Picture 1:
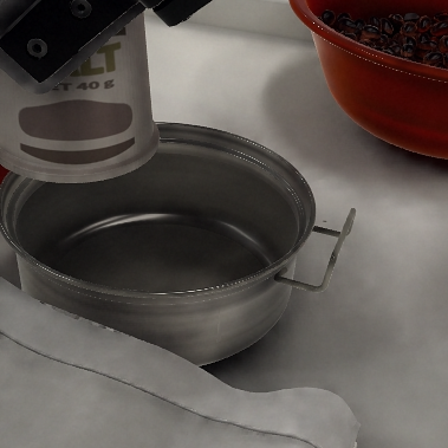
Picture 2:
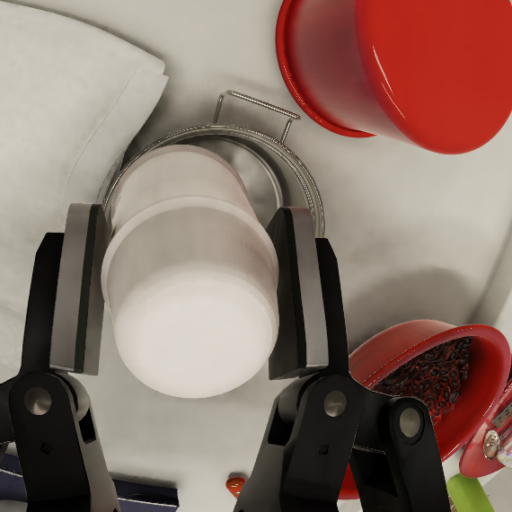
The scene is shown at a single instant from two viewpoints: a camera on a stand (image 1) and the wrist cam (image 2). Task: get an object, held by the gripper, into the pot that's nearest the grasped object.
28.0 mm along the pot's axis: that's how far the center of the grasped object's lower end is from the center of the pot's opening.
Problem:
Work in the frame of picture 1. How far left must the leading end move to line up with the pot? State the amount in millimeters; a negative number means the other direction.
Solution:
-24.4
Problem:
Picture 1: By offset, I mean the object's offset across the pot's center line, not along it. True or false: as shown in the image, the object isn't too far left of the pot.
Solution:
False
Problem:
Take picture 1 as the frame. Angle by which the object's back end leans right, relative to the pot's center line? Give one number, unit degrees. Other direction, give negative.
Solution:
-1
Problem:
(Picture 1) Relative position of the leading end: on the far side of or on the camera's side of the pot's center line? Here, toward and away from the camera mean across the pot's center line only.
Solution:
camera's side
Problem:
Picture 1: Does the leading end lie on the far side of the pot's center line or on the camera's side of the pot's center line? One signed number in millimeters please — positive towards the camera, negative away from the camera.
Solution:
+13.4
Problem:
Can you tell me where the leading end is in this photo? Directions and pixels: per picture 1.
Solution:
[76, 140]
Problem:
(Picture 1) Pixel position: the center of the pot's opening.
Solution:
[162, 196]
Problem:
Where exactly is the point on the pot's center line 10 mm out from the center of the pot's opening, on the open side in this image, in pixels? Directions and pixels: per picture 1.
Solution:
[162, 169]
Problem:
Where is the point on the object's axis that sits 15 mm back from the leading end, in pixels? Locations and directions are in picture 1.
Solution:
[72, 92]
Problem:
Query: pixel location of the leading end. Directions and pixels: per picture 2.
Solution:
[180, 213]
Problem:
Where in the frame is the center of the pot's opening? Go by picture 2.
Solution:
[215, 242]
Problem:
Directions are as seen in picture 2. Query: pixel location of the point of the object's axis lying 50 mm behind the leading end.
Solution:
[191, 286]
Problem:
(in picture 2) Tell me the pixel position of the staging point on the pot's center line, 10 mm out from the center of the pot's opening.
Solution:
[219, 252]
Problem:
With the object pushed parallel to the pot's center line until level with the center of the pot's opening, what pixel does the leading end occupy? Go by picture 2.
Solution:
[177, 190]
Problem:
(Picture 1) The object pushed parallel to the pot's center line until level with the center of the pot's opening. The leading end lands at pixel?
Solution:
[81, 222]
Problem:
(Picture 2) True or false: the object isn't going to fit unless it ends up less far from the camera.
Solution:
False
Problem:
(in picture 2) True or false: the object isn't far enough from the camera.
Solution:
True
